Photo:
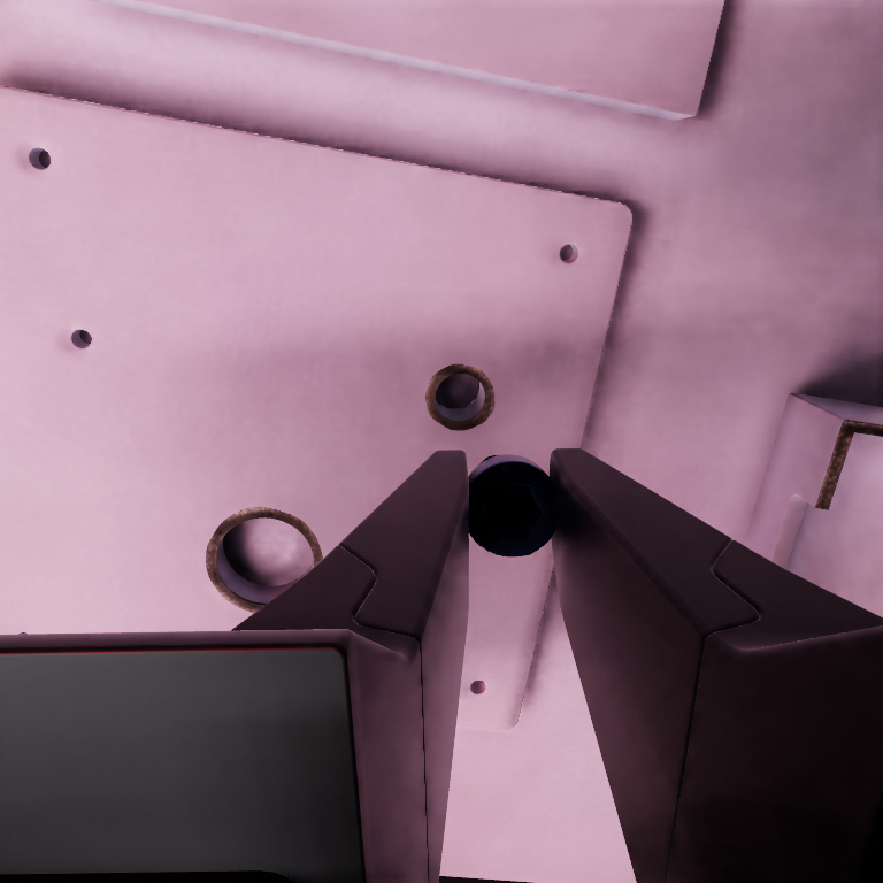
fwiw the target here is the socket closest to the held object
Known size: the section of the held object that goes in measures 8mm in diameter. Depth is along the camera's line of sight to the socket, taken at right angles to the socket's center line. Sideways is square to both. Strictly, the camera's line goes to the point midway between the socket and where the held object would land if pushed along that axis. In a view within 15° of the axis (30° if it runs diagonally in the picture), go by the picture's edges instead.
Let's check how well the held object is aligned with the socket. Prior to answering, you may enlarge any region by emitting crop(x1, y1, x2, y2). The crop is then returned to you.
crop(340, 310, 680, 650)
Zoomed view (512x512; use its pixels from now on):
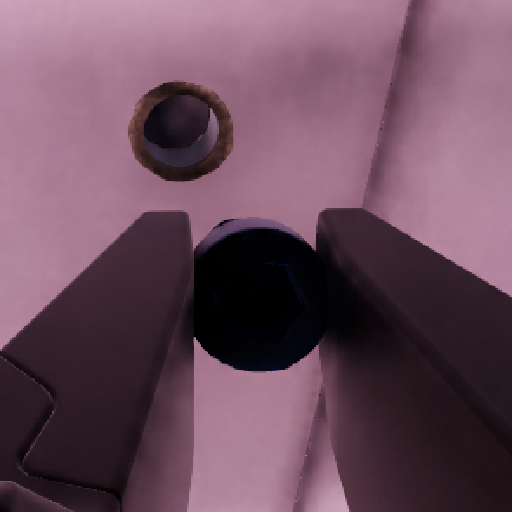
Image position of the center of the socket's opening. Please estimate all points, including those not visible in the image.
[181, 132]
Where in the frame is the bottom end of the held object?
[238, 254]
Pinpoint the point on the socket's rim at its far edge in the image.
[196, 165]
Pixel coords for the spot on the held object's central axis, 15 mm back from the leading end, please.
[248, 277]
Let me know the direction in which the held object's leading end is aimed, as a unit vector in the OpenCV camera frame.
[0.01, -0.09, 1.00]
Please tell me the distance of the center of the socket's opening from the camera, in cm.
15.2 cm
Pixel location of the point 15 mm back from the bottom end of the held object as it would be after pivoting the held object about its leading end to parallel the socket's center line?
[261, 308]
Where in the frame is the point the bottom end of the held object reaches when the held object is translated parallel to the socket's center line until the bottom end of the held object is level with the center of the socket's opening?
[210, 191]
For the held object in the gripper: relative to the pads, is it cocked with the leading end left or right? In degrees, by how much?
0.2° right
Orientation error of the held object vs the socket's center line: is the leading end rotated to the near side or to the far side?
Far side
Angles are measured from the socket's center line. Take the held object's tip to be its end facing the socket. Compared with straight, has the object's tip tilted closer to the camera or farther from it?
Farther from the camera.
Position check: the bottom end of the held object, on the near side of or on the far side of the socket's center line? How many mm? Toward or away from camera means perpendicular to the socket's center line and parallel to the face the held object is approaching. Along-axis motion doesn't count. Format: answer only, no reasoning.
8.5 mm to the far side
